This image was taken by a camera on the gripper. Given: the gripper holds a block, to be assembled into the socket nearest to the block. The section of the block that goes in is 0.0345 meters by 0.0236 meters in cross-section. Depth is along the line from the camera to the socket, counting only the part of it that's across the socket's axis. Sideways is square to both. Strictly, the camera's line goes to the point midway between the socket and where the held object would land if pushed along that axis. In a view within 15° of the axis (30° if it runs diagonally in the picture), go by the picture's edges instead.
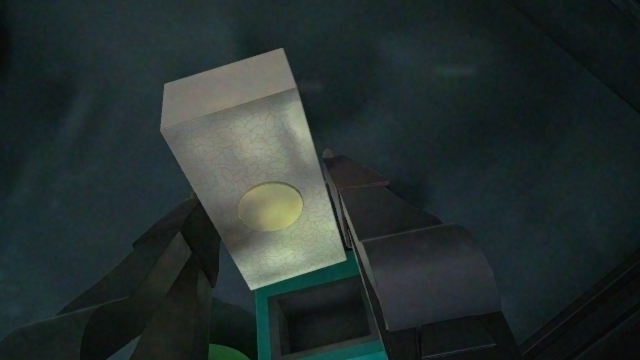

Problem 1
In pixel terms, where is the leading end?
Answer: (293, 249)
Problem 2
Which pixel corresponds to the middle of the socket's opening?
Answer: (321, 316)
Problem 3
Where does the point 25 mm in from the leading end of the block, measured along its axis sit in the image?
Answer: (274, 202)
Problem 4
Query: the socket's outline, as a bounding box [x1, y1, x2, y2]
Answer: [276, 280, 371, 356]
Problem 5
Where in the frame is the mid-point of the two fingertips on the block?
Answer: (270, 184)
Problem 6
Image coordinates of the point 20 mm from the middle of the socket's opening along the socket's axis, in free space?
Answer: (310, 290)
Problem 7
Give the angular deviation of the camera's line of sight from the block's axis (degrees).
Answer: 41.0
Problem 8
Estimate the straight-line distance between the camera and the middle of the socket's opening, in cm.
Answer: 19.0 cm
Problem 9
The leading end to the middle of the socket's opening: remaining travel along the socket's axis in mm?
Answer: 35 mm
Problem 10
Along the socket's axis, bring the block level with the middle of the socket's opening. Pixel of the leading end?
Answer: (314, 298)
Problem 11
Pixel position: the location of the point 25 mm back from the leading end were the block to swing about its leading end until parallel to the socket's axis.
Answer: (274, 204)
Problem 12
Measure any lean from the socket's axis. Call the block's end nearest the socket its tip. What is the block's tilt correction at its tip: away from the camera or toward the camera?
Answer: The tip needs 1.8° away from the camera.
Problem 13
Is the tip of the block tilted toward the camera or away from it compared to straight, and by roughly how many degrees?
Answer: Toward the camera, 1.8°
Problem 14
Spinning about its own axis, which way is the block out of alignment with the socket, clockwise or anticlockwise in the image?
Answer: It's out anticlockwise.
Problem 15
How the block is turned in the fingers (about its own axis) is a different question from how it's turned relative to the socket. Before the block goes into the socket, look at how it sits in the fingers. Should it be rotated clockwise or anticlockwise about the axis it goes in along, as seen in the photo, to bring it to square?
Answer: It should be rotated clockwise.
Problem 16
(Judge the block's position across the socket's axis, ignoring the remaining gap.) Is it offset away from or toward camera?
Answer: Away
